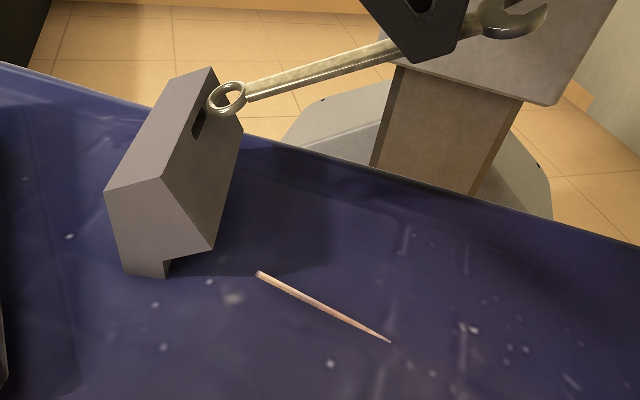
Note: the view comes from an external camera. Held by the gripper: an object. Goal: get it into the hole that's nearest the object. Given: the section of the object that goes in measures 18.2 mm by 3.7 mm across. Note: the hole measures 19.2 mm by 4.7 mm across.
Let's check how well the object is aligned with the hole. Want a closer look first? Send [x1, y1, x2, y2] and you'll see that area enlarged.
[150, 0, 390, 240]
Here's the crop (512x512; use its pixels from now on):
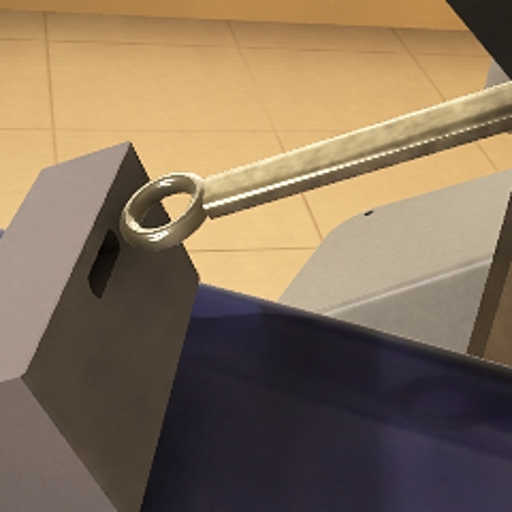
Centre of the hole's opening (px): (104, 262)
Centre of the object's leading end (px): (121, 224)
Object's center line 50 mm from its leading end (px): (380, 144)
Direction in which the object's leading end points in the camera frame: [-0.95, 0.22, 0.23]
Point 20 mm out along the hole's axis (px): (207, 232)
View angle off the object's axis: 66°
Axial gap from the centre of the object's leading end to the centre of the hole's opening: 0.23 cm
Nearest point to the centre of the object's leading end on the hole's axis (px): (116, 259)
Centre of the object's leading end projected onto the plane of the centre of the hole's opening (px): (110, 227)
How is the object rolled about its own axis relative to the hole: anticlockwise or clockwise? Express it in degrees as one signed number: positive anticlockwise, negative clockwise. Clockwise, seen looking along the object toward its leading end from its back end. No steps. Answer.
+13
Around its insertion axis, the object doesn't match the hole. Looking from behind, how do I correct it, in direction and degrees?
Clockwise by 13°
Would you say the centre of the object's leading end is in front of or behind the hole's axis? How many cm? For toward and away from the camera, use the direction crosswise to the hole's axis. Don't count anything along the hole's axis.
Behind, 0.73 cm
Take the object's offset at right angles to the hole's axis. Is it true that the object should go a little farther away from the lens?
No
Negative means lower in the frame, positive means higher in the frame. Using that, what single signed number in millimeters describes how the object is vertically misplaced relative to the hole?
+5.5 mm
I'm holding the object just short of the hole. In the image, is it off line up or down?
up
